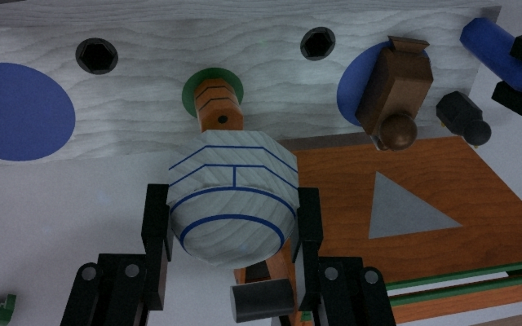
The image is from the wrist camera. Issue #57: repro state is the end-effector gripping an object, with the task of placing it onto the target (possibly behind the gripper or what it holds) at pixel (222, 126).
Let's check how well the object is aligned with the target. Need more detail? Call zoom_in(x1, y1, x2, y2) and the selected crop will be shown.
zoom_in(80, 46, 360, 326)
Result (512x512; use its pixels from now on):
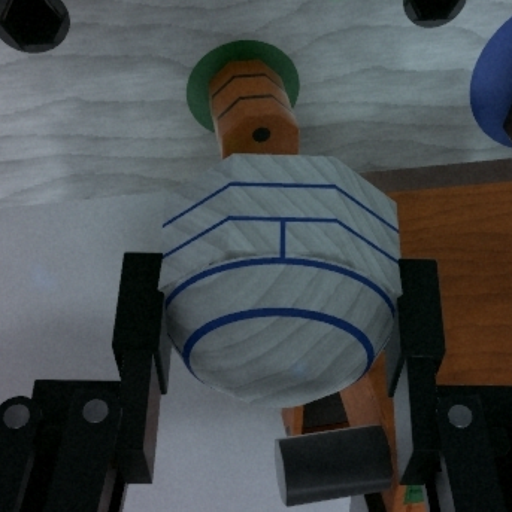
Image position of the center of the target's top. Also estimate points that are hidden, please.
[260, 147]
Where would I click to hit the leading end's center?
[280, 226]
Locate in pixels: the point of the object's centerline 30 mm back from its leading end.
[278, 384]
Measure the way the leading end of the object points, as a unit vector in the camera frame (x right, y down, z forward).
[-0.02, -0.79, 0.61]
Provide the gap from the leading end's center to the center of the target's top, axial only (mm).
24.6 mm
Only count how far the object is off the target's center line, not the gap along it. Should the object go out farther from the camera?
Yes
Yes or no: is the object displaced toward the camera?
Yes
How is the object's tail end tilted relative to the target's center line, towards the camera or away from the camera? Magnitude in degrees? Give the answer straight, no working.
Away, 9.9°
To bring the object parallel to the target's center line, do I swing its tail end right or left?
Right
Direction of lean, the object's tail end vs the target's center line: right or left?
Left
